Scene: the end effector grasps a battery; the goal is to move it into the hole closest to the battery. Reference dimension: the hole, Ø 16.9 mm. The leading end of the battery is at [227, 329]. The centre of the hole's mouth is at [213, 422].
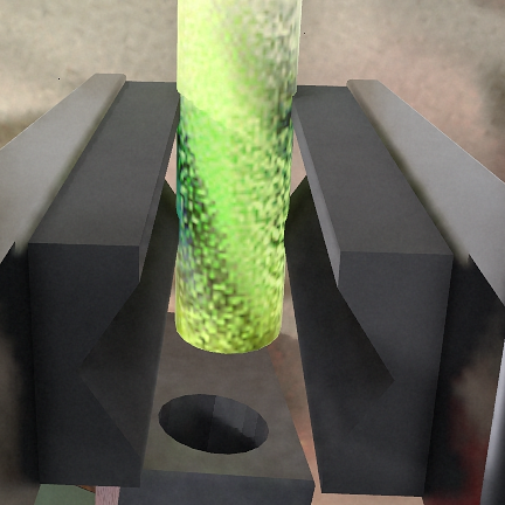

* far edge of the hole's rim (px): [218, 395]
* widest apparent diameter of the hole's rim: 112 px
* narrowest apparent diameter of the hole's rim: 58 px
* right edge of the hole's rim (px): [269, 432]
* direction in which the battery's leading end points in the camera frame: [-0.02, 0.91, 0.42]
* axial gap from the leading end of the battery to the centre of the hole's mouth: 18 mm
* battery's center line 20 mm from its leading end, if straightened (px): [251, 193]
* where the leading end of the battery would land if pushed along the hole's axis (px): [209, 441]

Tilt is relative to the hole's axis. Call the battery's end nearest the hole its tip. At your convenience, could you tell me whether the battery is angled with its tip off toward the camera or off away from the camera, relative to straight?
Away

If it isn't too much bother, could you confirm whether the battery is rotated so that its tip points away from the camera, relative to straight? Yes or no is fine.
Yes

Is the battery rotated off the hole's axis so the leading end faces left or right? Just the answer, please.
right

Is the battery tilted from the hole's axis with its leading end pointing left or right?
right

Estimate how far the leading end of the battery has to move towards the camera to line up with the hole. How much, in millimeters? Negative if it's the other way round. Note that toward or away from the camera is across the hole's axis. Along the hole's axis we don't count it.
-5

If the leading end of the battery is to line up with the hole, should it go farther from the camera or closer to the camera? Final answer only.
farther
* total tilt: 8°
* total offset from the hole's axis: 5 mm
